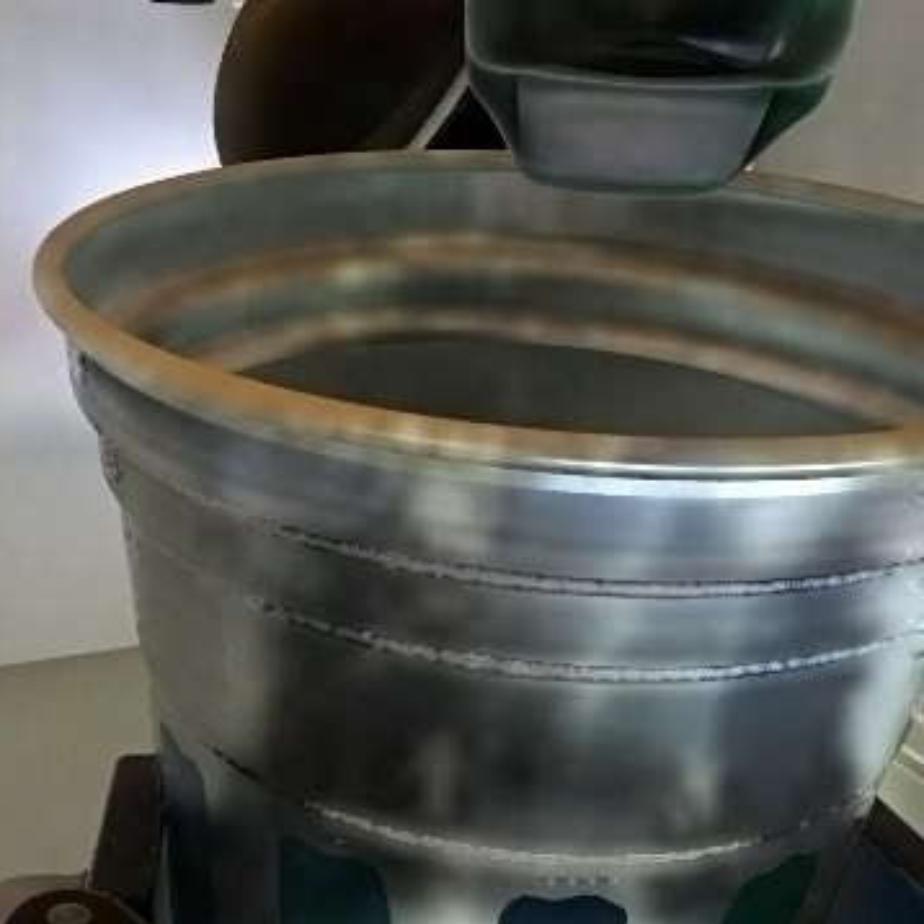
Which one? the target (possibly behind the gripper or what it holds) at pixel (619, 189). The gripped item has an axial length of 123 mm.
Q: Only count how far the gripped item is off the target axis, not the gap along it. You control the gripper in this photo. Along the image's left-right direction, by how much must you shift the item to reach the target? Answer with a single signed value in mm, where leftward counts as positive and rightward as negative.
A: -4.6 mm

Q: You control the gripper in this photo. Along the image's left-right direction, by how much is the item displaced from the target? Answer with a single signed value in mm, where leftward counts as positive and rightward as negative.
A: +4.6 mm

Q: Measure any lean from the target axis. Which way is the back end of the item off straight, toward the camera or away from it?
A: Away from the camera, by 4°.

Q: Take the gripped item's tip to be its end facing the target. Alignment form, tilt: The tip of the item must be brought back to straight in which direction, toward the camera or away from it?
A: The tip must be brought back 4° away from the camera.

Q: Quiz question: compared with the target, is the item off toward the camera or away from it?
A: Away from it

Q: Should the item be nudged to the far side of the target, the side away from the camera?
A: No
